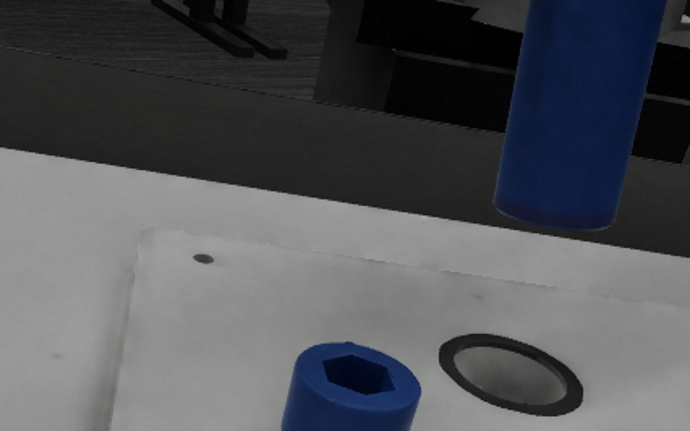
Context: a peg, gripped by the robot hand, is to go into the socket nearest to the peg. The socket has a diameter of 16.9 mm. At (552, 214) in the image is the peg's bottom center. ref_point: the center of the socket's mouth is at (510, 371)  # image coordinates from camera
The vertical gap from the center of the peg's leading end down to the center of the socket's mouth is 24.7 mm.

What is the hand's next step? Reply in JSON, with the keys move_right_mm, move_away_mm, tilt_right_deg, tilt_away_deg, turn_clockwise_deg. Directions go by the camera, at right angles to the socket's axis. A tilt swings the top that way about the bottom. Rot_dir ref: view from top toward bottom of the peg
{"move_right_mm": 1.8, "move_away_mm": 0.4, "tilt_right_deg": 7, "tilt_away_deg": -4, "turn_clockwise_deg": 0}
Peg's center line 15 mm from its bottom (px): (576, 99)
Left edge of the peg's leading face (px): (492, 203)
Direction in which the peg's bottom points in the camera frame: [-0.10, 0.90, 0.43]
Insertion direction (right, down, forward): [-0.20, 0.83, 0.52]
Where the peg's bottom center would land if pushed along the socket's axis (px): (497, 368)
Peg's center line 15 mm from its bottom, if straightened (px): (591, 104)
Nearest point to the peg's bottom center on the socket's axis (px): (566, 217)
